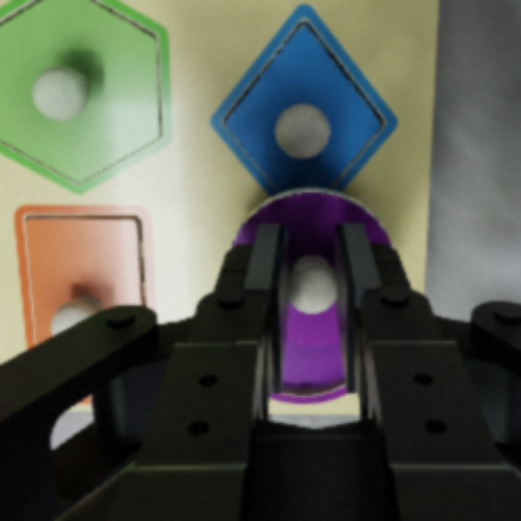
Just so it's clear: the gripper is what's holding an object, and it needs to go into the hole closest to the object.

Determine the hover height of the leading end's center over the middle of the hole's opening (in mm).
7 mm

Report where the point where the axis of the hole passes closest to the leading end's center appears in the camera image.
(302, 339)

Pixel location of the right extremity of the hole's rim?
(382, 325)

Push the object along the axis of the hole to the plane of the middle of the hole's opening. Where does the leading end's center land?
(311, 254)

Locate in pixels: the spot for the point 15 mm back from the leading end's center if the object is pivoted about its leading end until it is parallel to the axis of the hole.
(312, 293)

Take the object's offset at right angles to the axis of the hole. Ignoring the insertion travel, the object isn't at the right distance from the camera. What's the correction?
Move it farther from the camera.

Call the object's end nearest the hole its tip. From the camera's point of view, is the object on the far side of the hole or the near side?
The near side

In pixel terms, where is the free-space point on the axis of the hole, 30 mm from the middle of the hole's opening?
(301, 394)

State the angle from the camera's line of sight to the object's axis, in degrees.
26 deg

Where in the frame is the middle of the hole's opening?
(302, 325)

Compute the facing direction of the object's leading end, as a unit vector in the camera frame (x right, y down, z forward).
[0.03, -0.24, 0.97]

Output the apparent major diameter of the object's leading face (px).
165 px

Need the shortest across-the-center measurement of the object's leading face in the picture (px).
150 px

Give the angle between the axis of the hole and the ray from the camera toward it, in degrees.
30 deg

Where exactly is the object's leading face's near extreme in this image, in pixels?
(312, 187)

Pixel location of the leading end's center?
(311, 265)
